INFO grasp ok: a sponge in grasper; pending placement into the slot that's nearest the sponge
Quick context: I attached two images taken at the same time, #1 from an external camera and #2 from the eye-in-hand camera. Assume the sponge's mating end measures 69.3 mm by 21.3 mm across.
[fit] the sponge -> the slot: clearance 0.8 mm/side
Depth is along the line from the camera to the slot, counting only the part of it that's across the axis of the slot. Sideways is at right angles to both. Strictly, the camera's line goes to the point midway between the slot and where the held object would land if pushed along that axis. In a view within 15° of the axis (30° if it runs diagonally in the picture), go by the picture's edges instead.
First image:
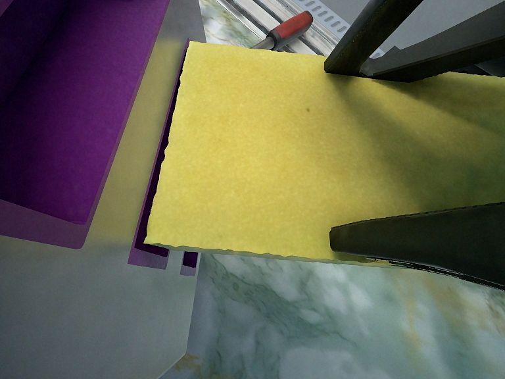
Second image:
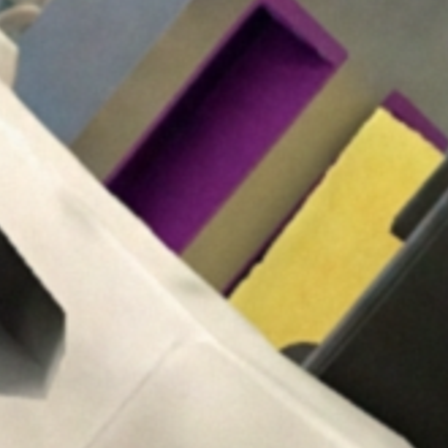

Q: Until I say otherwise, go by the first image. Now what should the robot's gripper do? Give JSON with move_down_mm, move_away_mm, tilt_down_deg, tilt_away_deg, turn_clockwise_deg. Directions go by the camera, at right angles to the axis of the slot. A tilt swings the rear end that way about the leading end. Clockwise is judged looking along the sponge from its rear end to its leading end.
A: {"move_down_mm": 1.6, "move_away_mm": 1.5, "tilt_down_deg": -2, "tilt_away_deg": -3, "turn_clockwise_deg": 3}
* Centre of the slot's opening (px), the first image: [177, 147]
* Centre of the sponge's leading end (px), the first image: [177, 142]
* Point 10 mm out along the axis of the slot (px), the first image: [206, 148]
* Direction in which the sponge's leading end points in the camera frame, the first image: [-1.00, -0.09, -0.03]
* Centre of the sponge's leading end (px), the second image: [307, 248]
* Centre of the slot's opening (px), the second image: [309, 252]
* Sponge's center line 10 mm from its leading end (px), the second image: [331, 276]
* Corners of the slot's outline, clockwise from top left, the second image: [385, 104], [441, 151], [242, 378], [171, 350]
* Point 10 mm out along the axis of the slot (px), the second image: [332, 278]
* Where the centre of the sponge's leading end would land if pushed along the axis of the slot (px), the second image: [305, 247]
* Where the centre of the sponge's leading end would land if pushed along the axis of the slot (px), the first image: [175, 142]
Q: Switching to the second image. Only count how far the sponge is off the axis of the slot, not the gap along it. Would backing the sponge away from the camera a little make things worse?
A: No
